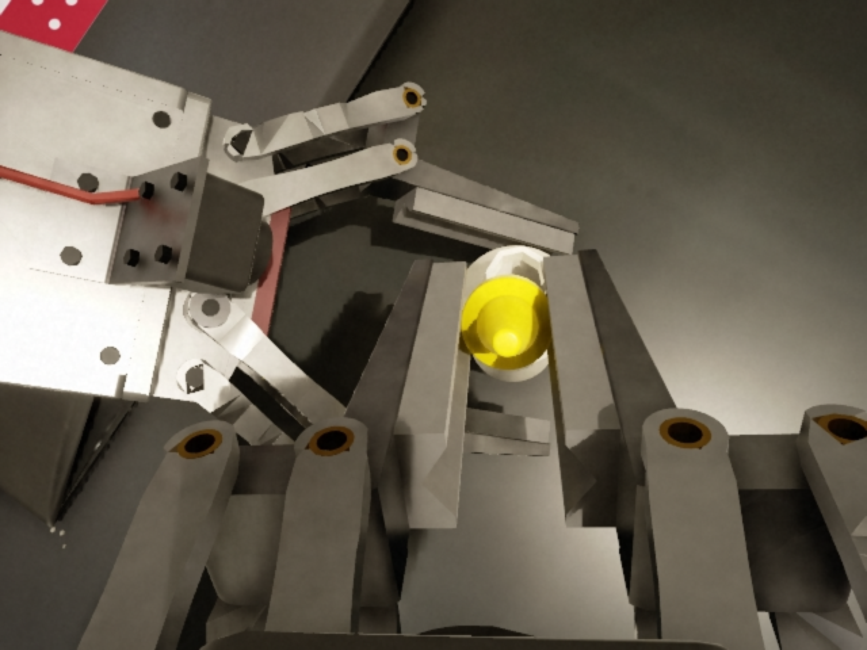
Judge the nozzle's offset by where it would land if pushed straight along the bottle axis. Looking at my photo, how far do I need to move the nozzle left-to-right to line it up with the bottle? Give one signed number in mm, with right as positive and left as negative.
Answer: +2.6 mm
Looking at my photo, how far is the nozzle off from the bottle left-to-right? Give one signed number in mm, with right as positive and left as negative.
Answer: -2.6 mm
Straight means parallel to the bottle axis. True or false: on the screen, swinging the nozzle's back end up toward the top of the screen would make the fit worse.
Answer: False
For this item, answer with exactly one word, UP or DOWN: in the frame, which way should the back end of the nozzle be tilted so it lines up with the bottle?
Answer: UP
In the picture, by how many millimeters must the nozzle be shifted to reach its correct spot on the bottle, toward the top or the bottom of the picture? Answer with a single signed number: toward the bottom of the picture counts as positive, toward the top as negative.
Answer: -10.4 mm
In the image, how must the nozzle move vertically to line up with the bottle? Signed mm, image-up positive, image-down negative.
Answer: +10.4 mm
